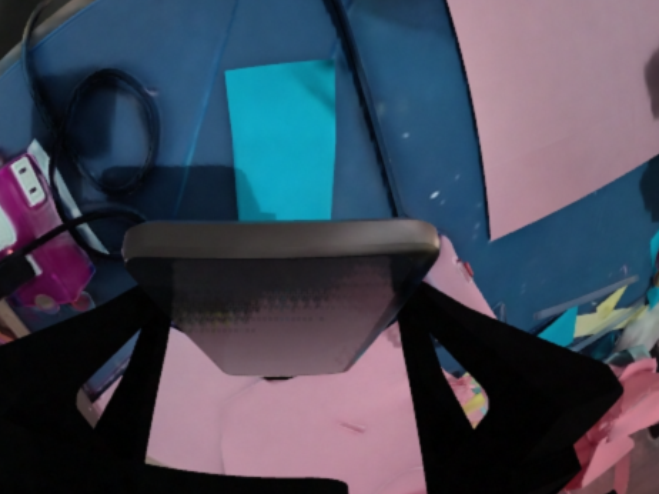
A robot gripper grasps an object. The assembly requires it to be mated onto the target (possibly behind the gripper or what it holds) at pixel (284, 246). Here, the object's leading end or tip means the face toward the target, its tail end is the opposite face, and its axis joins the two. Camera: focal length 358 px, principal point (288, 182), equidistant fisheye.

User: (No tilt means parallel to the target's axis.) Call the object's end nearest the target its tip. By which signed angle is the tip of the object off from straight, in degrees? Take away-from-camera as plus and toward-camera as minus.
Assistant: -28°
